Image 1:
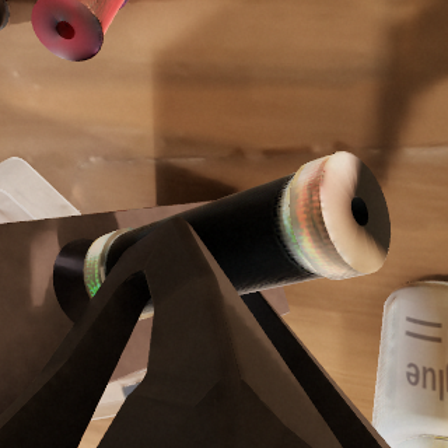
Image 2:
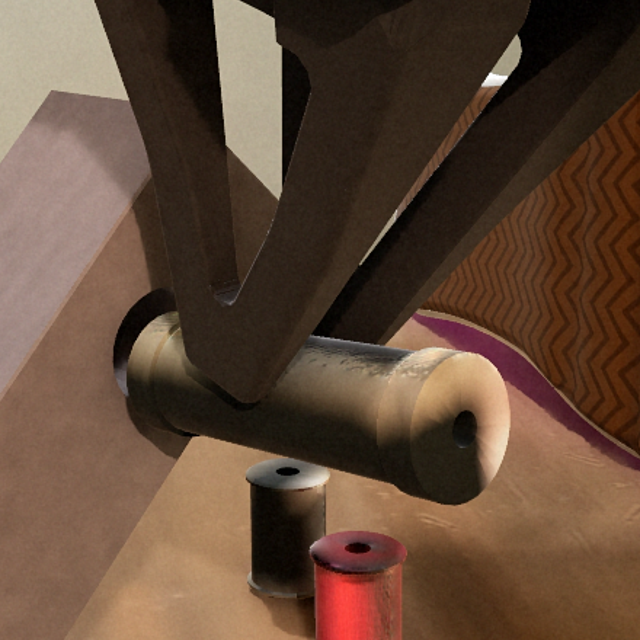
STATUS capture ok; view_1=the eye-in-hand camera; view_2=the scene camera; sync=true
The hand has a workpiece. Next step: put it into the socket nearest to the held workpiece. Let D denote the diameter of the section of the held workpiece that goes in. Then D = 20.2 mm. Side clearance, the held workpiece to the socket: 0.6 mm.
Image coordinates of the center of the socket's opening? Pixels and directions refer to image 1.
x=90, y=284

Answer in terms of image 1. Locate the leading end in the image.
x=118, y=278

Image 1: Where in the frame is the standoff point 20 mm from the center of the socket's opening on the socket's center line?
x=155, y=263

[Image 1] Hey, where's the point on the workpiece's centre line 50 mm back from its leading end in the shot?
x=299, y=227

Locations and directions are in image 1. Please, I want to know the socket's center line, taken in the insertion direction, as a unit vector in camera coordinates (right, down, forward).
[-0.75, 0.27, 0.61]

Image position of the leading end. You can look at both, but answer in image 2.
x=172, y=370

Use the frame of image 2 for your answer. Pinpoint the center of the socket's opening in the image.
x=164, y=348

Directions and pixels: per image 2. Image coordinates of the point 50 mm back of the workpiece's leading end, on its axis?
x=396, y=416

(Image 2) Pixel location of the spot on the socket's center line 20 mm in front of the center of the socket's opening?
x=239, y=374

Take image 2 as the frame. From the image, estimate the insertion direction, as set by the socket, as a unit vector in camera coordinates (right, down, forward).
[-0.57, -0.16, 0.80]

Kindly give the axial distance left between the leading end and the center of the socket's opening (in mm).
5.6 mm

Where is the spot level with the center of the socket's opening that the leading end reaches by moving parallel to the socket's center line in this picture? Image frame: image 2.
x=152, y=363

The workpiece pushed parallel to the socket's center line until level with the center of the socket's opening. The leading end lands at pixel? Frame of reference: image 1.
x=101, y=283

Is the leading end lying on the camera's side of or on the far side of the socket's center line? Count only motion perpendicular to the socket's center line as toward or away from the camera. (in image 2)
camera's side

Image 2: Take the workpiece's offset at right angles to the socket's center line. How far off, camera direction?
1.3 mm too close to the camera.

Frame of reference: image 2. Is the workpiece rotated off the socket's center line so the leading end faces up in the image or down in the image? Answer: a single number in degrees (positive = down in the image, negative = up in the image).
6

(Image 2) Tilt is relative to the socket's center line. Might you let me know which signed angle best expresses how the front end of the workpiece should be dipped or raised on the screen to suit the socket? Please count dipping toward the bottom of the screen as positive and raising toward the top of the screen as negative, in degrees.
-6°

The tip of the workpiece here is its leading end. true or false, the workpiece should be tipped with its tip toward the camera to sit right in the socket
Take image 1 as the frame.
true

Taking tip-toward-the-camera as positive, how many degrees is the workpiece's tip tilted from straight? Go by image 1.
-5 degrees
